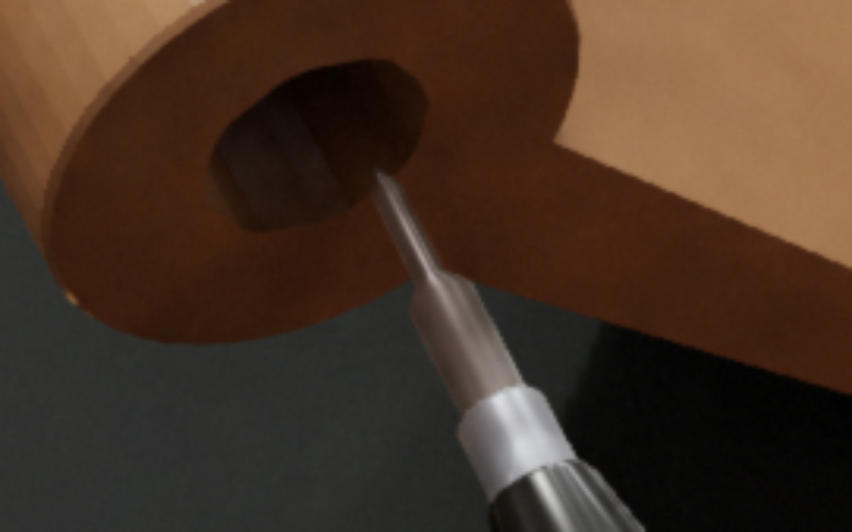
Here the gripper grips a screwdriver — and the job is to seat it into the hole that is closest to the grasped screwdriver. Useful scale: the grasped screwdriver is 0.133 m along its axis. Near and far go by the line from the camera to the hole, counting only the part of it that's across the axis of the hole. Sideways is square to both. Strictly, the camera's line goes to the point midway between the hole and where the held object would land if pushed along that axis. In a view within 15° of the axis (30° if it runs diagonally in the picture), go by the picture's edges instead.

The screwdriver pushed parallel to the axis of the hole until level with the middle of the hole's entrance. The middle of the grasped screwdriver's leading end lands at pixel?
[367, 154]
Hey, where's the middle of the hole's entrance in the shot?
[316, 146]
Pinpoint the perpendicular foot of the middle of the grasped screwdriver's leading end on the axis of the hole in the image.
[323, 157]
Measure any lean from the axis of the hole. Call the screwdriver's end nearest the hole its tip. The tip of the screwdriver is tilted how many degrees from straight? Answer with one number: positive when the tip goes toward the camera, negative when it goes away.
+11°
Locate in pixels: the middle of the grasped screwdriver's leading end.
[373, 166]
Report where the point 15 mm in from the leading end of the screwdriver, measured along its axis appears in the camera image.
[486, 387]
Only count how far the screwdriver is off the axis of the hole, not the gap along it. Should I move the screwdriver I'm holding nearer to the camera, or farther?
I should move it nearer.
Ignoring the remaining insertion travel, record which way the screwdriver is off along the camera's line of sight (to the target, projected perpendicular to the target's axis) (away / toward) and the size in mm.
Away, 3.2 mm
